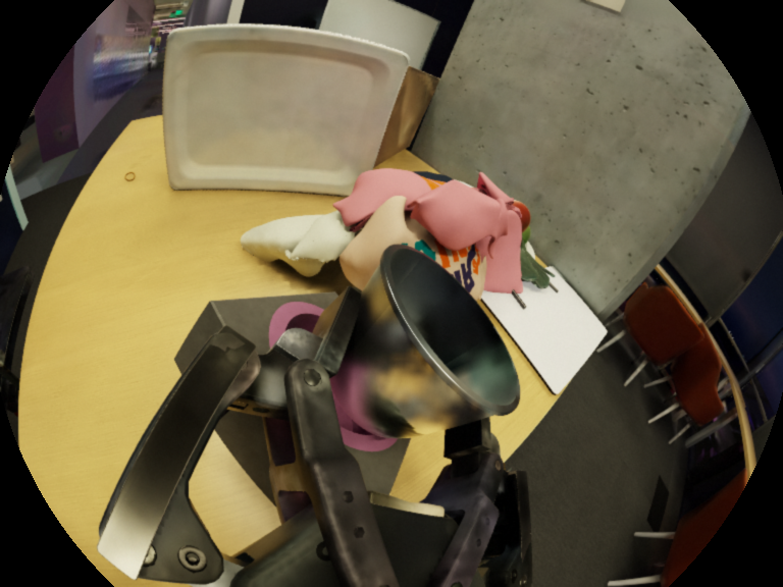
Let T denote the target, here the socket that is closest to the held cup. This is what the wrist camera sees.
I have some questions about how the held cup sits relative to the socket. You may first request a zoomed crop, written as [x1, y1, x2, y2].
[290, 270, 580, 560]
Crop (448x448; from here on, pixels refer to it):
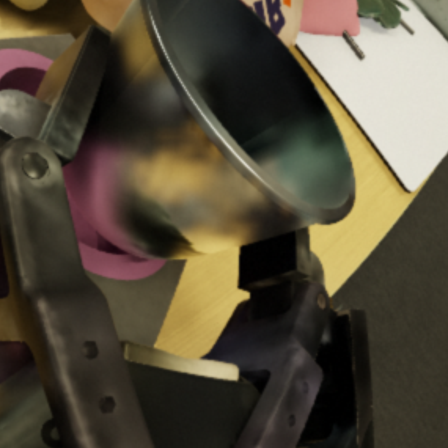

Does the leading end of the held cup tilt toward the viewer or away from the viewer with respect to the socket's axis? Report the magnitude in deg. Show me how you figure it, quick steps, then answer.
If it were straight, the held cup would be seen about 64° from end-on
It's seen about 51° from end-on
Its rear end leans 64 - 51 = 13° toward the viewer, so its leading end points away from the viewer
Final answer: 13° away

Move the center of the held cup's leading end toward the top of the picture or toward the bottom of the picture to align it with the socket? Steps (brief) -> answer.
Leading end at (133, 174), socket at (83, 154)
Gap along the axis ≈ 10.4 mm
Pushed straight in, it lands at (110, 191)
Its miss has a component of 46.1 px toward the bottom of the picture
Scale that way ≈ 3.12 px/mm
Offset = 46.1 / 3.12 = 14.8 mm
Final answer: Up

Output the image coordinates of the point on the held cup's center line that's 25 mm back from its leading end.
(190, 134)

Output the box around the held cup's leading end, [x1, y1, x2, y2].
[54, 99, 198, 260]

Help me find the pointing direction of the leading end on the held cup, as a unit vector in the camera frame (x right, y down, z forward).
[-0.66, 0.62, 0.42]

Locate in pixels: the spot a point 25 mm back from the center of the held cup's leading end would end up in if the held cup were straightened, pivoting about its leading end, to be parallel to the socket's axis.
(196, 128)
